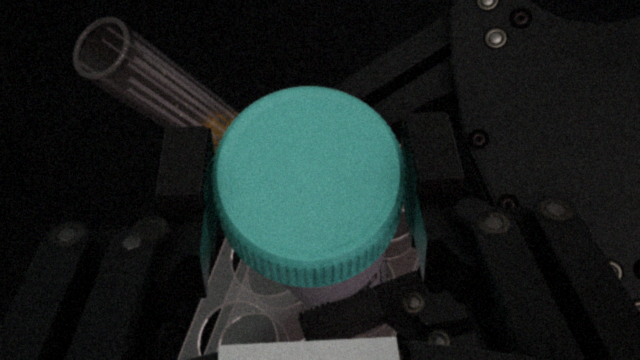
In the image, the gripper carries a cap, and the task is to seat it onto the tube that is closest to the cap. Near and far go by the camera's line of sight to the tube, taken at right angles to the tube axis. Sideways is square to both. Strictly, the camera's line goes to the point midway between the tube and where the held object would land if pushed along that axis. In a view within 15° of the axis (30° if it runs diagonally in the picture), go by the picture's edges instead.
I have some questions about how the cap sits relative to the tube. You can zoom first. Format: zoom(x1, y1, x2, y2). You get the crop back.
zoom(190, 20, 530, 360)
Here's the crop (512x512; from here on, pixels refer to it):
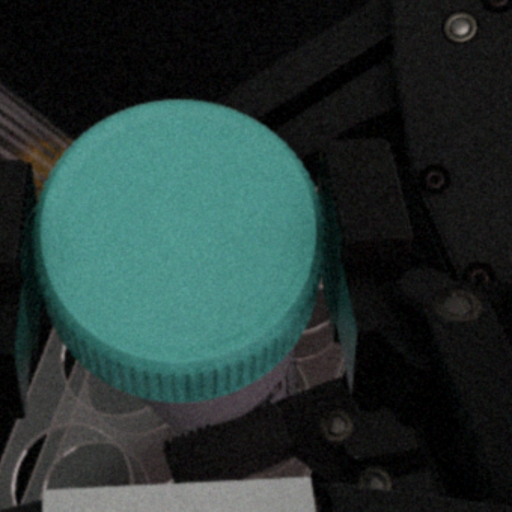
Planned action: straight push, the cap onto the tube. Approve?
No. Tilt the cap's top 5 degrees left, pivoting on its lower end. Then push it straight on.
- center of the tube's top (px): [192, 302]
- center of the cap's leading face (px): [180, 265]
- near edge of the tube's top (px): [228, 397]
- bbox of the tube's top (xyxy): [92, 208, 292, 403]
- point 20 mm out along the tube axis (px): [176, 263]
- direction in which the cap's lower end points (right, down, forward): [0.00, 0.32, 0.95]
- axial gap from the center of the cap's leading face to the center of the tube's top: 18.7 mm
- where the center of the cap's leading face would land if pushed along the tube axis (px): [194, 302]
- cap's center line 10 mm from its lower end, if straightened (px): [171, 241]
